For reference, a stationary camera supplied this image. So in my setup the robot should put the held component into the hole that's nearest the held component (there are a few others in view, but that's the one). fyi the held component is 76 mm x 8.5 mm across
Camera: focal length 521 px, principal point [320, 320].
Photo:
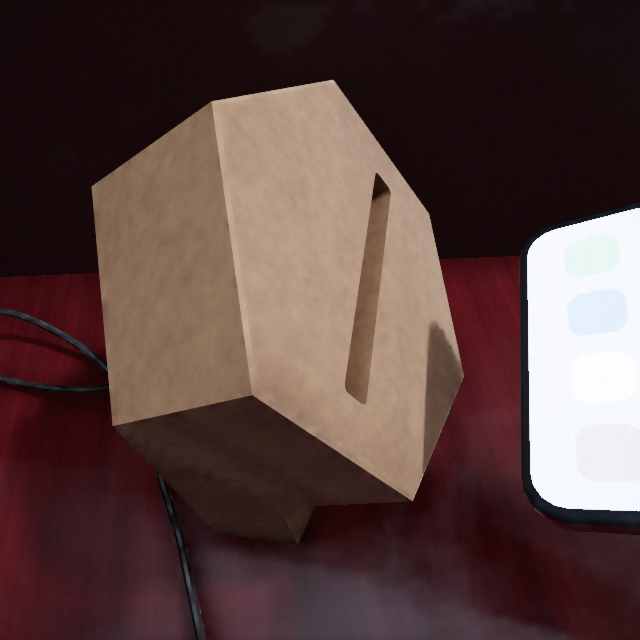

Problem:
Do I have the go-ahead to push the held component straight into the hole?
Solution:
No. Tilt the held component's rear end 4° toward the top of the picture, pivoting on its leading end. Move the held component 32 mm toward the top of the picture and 3 mm to the near side. Then guide it straight in.

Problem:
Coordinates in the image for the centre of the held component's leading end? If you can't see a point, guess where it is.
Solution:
[523, 361]

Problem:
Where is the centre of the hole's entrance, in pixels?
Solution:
[371, 273]

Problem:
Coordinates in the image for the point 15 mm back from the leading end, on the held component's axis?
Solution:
[591, 353]

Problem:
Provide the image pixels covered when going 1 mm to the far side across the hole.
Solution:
1.7

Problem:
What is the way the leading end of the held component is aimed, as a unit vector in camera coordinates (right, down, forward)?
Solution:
[-0.79, 0.17, 0.58]

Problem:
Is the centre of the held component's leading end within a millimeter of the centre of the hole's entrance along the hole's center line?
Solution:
no

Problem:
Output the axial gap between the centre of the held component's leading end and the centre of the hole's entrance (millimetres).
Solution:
32 mm

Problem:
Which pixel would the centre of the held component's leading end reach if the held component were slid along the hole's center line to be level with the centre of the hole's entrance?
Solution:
[407, 384]

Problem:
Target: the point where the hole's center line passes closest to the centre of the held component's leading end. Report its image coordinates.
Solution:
[483, 234]
